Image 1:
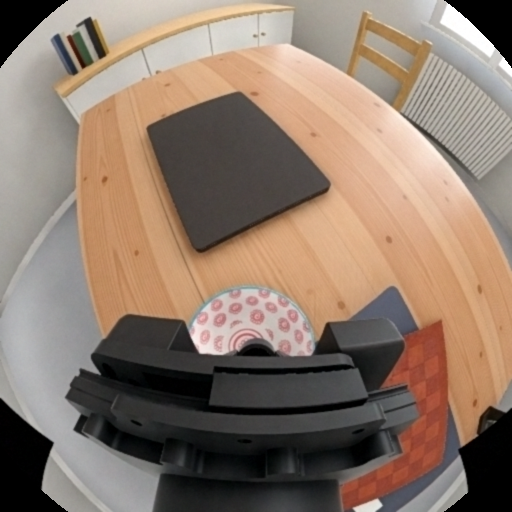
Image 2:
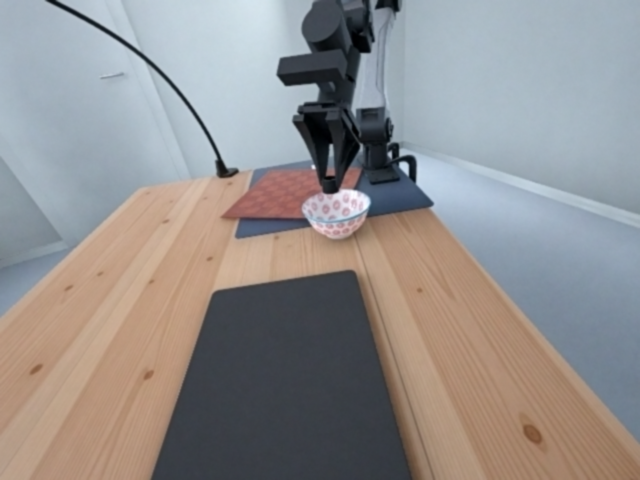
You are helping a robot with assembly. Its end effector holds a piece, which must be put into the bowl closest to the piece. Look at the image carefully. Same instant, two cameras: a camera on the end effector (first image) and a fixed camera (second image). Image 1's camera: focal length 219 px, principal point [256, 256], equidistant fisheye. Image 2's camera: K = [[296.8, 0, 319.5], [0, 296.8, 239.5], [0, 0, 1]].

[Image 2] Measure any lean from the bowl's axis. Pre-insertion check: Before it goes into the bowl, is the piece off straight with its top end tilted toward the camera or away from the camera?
Its top end is tilted 5.9° away from the camera.

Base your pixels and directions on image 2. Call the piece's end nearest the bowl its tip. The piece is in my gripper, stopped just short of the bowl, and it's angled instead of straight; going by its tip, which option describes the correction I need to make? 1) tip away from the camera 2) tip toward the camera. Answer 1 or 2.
1

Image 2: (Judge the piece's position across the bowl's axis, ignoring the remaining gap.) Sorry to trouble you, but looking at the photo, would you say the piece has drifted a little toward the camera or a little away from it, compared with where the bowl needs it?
away

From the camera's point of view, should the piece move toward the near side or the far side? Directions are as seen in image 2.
Toward the near side.

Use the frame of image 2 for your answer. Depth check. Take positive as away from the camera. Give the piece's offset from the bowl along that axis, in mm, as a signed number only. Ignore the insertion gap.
+3.5

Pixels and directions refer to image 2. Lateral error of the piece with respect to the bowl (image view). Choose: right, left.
Left

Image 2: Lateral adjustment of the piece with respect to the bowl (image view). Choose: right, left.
Right

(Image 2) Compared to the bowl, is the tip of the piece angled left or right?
Left.
